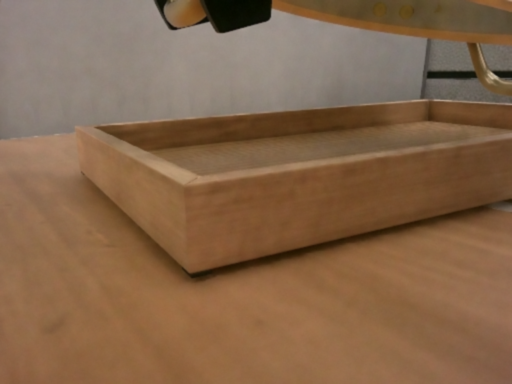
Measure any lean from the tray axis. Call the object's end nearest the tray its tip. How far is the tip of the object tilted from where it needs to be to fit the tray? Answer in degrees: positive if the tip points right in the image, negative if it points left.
-12°

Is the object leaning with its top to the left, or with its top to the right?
Top to the right
